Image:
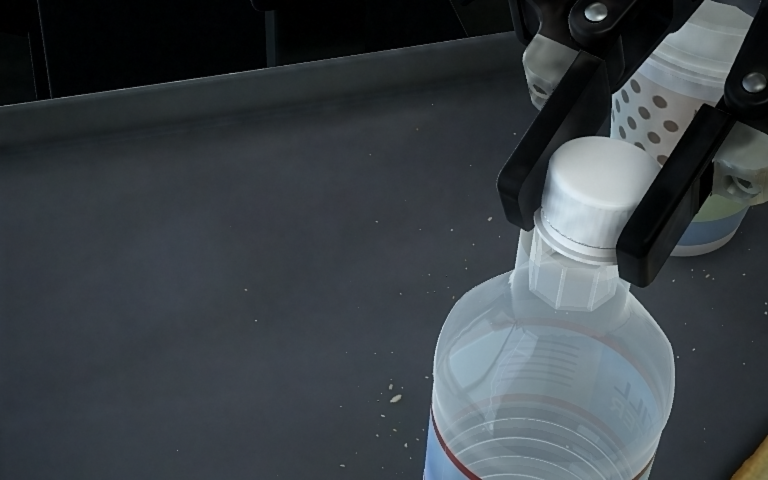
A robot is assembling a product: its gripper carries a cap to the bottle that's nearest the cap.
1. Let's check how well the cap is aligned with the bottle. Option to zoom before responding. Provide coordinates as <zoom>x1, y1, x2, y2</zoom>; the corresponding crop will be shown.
<zoom>500, 120, 700, 320</zoom>
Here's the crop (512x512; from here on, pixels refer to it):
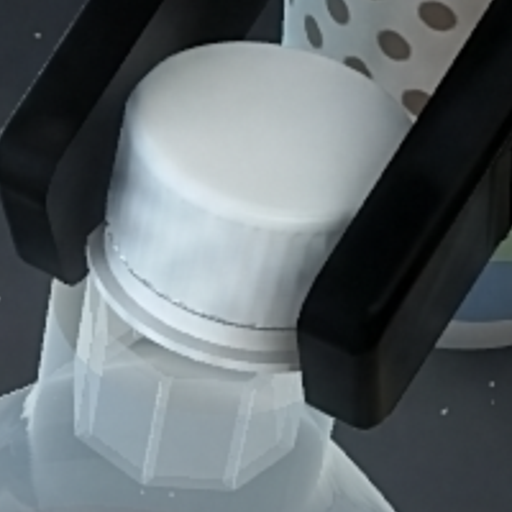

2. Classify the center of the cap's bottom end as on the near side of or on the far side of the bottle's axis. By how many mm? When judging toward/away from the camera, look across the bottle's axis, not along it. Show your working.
Lower end at (240, 272), bottle at (201, 309)
Gap along the axis ≈ 7.9 mm
Pushed straight on, it lands at (227, 335)
Its miss has a component of 20.0 px to the near side
Scale that way ≈ 7.84 px/mm
Offset = 20.0 / 7.84 = 2.6 mm
Final answer: near side, 2.6 mm

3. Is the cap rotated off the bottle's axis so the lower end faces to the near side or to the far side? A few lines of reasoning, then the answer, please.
If it were straight, the cap would be seen about 46° from end-on
It's seen about 52° from end-on
Its tail end leans 52 - 46 = 6° to the far side, so its lower end points to the near side
Final answer: near side

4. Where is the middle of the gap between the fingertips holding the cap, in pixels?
(179, 301)

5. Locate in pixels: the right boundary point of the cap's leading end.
(396, 306)

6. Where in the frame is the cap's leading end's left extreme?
(87, 239)

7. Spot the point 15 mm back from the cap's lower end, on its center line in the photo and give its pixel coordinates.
(273, 138)

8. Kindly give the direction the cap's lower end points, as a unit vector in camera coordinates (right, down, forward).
[-0.08, 0.76, 0.65]

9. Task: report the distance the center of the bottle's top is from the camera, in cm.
30.9 cm

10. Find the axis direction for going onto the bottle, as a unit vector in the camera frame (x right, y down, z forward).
[-0.03, 0.70, 0.71]

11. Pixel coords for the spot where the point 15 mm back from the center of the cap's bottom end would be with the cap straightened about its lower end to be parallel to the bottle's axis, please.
(266, 147)
